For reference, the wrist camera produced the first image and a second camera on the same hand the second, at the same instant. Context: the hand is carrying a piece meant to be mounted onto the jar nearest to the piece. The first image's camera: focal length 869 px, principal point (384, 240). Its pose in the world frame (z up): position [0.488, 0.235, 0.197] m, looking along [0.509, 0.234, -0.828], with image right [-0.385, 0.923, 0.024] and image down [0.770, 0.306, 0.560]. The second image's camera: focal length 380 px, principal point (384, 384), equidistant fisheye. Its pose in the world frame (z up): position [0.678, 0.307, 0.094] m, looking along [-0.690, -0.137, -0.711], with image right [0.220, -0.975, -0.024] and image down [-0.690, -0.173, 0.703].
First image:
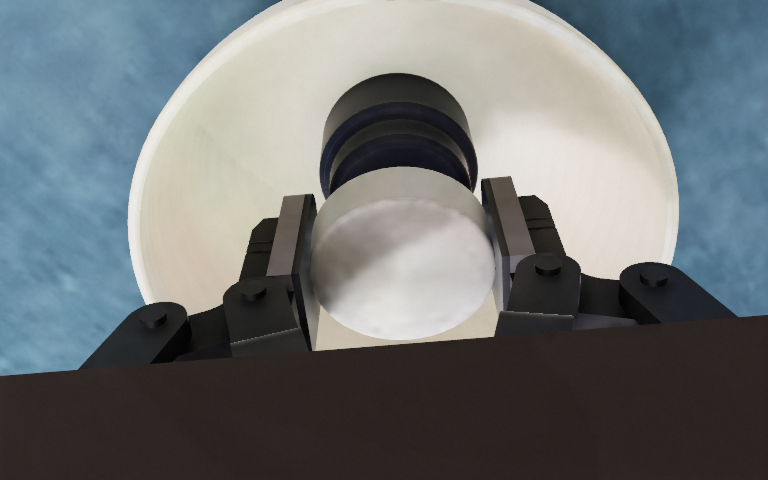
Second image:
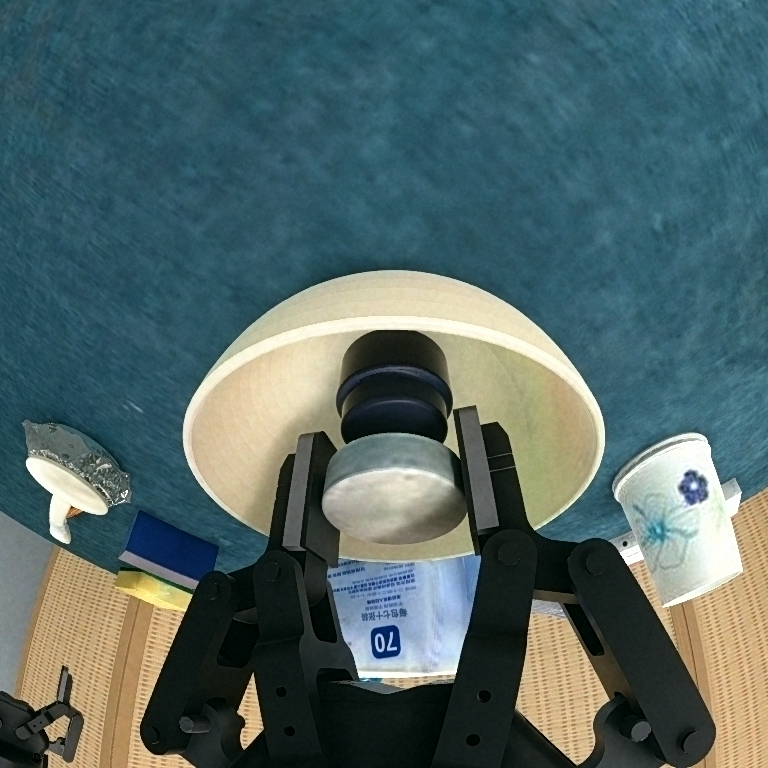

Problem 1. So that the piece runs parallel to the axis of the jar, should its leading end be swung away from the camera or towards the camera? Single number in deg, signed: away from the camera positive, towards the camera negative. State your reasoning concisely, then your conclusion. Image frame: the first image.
If it were straight, the piece would be seen about 34° from end-on
It's seen about 39° from end-on
Its tail end leans 39 - 34 = 5° away from the camera, so its leading end points towards the camera
Final answer: +5
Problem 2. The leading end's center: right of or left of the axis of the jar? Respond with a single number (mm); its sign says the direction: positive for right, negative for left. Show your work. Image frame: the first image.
Leading end at (400, 239), jar at (400, 202)
Gap along the axis ≈ 15.3 mm
Pushed straight on, it lands at (398, 203)
Its miss has a component of 2.5 px left
Scale that way ≈ 4.18 px/mm
Offset = 2.5 / 4.18 = 0.6 mm
Final answer: -0.6
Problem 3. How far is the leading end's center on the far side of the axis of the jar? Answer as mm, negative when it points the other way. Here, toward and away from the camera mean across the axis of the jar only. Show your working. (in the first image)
The first image: leading end at (400, 239), jar at (400, 202)
The second image: leading end at (395, 477), jar at (394, 437)
Let g be the gap along the axis, d the offset away from the first image's camera, and s the offset to the right in the first image
s ≈ -0.6 mm
In the first image it looks 8.2 mm out along the axis: 0.53 g + 0.85 d = 8.2
In the second image it looks 11.9 mm out along the axis: 0.8 g - 0.59 d + 0.14 s = 11.9
Solving: g = 15.1 mm, d = 0.2 mm
Final answer: +0.2
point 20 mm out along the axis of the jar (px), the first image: (404, 249)
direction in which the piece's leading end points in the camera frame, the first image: [-0.02, -0.63, 0.78]
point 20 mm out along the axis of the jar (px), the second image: (393, 492)
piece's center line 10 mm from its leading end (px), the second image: (394, 506)
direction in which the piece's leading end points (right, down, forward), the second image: [0.04, -0.64, 0.77]
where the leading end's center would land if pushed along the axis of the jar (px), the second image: (395, 436)
